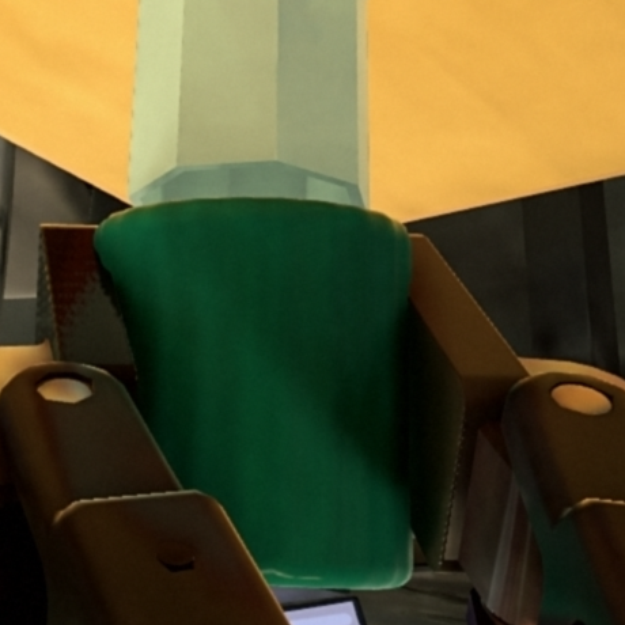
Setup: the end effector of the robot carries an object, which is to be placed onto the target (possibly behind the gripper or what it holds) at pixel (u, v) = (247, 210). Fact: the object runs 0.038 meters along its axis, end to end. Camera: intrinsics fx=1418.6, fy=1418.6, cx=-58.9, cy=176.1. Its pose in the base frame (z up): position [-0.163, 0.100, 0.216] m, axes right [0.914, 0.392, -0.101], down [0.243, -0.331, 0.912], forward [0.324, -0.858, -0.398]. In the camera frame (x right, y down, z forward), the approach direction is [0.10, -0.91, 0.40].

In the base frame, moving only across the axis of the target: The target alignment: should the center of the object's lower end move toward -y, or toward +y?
-y

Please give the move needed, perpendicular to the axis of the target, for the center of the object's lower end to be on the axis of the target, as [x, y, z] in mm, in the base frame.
[5.8, -8.8, 0.0]

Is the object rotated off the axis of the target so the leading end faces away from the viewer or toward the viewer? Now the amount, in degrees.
Toward, 11 degrees

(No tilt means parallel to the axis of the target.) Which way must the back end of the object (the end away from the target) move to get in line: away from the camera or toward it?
Toward it

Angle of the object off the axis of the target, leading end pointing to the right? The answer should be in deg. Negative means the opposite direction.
-1

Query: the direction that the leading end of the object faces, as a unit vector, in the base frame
[-0.12, 0.15, -0.98]

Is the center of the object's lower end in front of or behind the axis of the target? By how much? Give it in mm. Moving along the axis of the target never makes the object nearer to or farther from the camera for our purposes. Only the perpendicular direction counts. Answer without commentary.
In front, 10.6 mm

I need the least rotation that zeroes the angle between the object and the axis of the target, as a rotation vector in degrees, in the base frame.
[-9, -7, 0]

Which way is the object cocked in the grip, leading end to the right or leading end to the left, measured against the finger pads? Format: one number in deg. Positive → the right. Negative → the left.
2

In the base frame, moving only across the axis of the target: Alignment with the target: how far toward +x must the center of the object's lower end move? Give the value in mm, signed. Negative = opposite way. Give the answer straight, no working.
5.8

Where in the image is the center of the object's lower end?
x=248, y=225

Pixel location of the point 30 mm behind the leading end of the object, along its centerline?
x=248, y=499

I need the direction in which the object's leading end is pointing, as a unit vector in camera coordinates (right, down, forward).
[0.05, -0.97, 0.22]

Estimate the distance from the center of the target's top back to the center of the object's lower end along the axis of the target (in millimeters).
6.4 mm

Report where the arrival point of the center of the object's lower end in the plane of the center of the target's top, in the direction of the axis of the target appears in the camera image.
x=249, y=174

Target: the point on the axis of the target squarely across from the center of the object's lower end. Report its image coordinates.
x=247, y=259

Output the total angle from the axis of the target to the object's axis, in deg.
11 degrees
